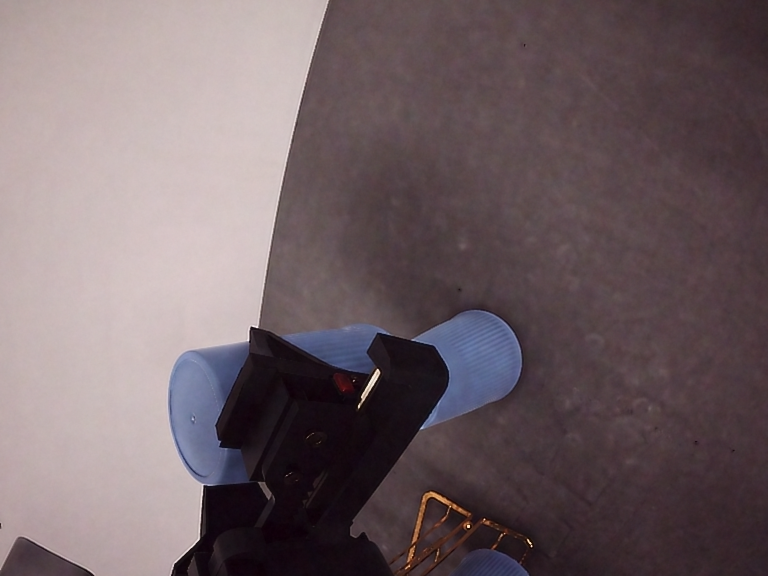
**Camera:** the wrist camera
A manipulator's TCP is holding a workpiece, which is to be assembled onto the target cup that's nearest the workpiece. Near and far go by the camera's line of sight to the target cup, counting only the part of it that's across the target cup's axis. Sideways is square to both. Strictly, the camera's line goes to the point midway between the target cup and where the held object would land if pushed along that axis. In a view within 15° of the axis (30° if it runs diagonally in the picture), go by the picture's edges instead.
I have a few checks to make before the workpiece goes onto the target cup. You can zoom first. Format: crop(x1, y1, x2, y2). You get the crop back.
crop(130, 156, 550, 576)
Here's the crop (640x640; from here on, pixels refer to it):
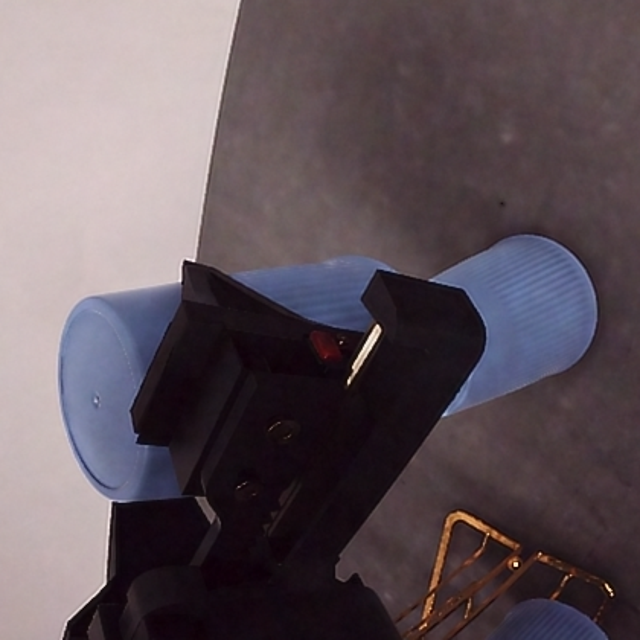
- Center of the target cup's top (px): (416, 358)
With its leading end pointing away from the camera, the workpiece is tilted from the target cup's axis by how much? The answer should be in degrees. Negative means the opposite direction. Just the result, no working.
7
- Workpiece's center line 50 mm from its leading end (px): (254, 379)
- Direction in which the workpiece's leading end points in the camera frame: [0.60, 0.09, 0.79]
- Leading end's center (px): (352, 363)
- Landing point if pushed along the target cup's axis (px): (414, 339)
